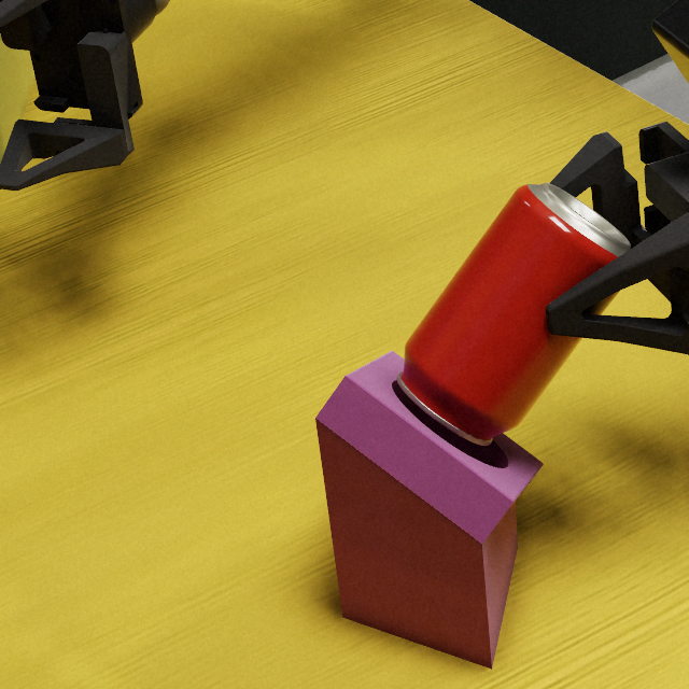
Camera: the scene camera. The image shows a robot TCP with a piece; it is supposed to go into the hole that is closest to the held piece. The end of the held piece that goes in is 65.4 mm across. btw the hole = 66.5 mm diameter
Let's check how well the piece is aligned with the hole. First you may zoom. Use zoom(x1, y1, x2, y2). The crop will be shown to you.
zoom(299, 110, 689, 500)
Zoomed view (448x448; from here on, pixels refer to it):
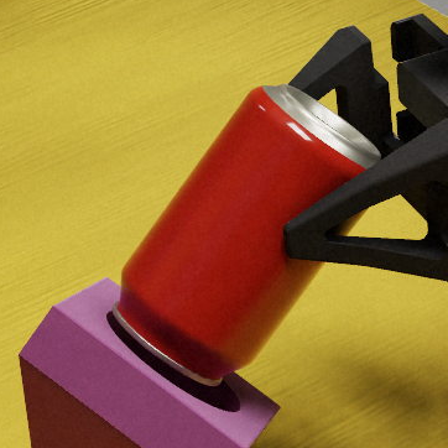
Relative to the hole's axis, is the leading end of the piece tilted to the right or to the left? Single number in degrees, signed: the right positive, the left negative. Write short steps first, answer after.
Leading end at (164, 346)
50 mm back along its center line: (236, 248)
If it were straight, that would be at (235, 248)
The difference has a component of 0.3 px to the right
At about 2.49 px/mm, that's 0.3 / 2.49 = 0.1 mm
Its back end leans asin(0.1 / 50) = 0° that way
So: 0
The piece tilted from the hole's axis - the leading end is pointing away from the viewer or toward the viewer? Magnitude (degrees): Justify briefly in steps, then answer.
If it were straight, the piece would be seen about 77° from end-on
It's seen about 77° from end-on
Its back end leans 77 - 77 = 0°
So: 0°
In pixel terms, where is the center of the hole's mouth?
(173, 360)
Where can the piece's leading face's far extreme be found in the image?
(173, 335)
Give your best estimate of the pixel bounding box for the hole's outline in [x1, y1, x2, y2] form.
[106, 311, 240, 412]
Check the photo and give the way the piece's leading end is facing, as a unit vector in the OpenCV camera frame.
[-0.56, 0.80, 0.22]
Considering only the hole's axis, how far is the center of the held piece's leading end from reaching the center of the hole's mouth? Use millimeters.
2.3 mm
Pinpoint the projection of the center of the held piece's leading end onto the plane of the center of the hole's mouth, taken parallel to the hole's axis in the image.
(161, 351)
